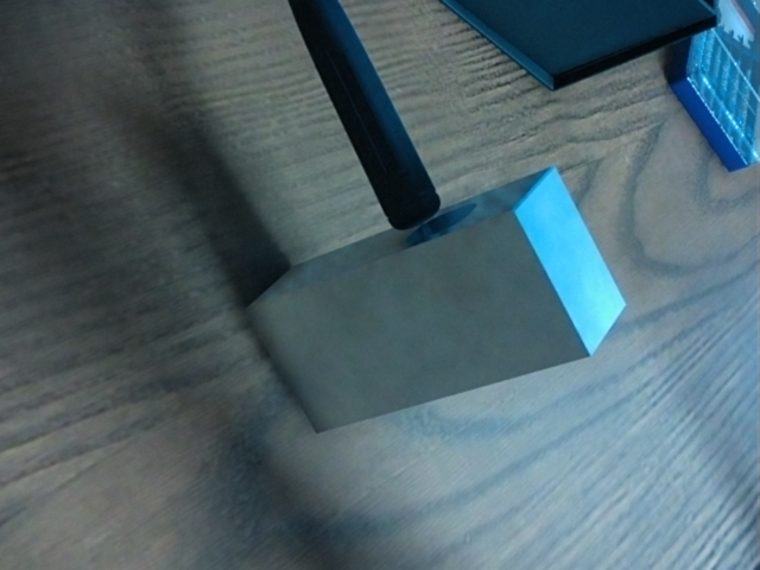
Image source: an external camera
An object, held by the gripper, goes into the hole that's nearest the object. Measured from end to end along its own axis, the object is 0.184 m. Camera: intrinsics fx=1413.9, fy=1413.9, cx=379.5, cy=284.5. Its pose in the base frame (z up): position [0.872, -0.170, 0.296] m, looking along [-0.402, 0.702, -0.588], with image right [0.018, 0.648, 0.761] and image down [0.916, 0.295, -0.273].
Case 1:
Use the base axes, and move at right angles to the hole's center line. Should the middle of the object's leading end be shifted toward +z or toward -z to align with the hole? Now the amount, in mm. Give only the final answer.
+z, 6.0 mm
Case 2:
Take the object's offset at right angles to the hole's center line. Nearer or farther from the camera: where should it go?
nearer
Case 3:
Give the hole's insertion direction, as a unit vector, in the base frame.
[0.70, 0.72, 0.00]
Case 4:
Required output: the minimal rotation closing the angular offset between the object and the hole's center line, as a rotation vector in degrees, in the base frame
[-7, 7, 18]
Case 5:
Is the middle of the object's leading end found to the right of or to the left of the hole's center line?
left
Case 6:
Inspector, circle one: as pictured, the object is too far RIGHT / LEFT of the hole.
Left
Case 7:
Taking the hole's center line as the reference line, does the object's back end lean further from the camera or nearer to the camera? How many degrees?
further, 20.5°
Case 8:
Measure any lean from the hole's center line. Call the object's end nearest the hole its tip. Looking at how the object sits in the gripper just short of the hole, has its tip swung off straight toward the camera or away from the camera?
Its tip has swung 20.5° toward the camera.
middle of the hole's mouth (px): (440, 223)
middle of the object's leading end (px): (420, 223)
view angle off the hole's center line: 78.2°
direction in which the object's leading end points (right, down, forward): [0.43, 0.89, -0.13]
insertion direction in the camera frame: [0.48, 0.85, 0.22]
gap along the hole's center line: 2.1 mm
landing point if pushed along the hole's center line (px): (424, 229)
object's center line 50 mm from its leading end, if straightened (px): (335, 67)
